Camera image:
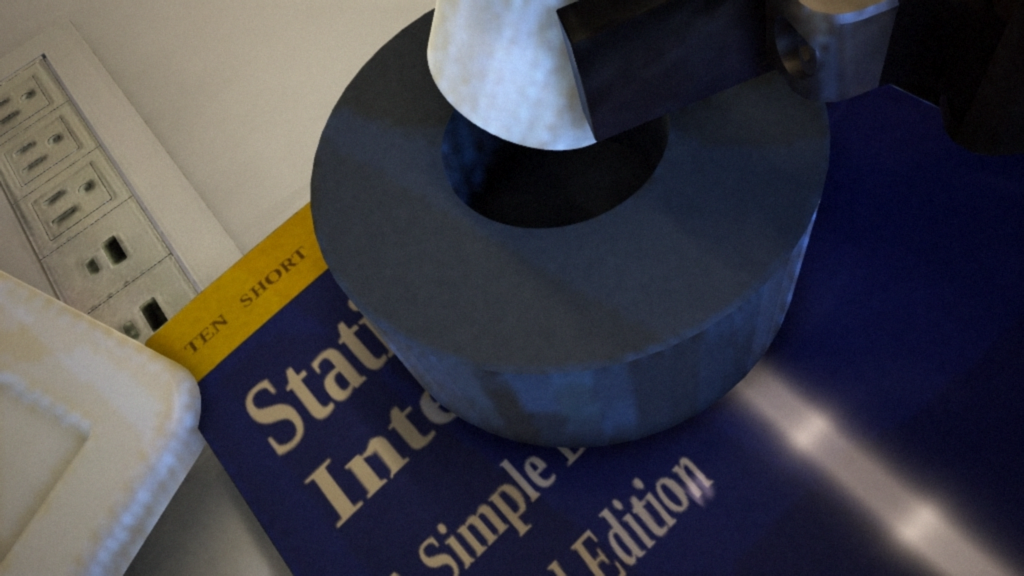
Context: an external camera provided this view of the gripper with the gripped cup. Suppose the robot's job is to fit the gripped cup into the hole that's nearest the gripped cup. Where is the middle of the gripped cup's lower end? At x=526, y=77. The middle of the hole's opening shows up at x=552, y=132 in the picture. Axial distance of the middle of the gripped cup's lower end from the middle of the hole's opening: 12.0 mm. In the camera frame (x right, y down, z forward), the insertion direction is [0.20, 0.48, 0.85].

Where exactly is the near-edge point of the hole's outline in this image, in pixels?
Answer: x=574, y=224
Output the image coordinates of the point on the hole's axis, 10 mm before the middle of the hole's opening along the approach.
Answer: x=544, y=95
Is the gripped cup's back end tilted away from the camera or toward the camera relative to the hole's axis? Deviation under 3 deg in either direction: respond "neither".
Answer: neither
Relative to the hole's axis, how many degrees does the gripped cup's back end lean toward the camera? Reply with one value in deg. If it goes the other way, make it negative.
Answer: -1.1
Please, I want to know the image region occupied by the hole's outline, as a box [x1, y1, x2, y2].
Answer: [441, 49, 668, 228]
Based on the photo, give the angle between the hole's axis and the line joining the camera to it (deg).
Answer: 42.1 deg
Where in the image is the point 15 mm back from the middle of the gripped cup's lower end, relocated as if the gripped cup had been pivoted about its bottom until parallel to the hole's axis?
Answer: x=510, y=11
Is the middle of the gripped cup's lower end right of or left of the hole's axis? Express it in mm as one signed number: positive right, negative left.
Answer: -2.4
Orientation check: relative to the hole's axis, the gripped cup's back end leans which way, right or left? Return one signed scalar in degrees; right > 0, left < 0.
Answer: 28.8
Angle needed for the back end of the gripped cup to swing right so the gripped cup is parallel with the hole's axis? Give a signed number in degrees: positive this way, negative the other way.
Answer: -28.8
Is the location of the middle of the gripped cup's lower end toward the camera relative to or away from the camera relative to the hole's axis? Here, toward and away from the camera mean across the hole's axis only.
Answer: away
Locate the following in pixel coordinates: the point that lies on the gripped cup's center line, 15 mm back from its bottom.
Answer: x=554, y=8
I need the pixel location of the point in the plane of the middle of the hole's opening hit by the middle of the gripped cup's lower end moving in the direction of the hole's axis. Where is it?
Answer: x=537, y=122
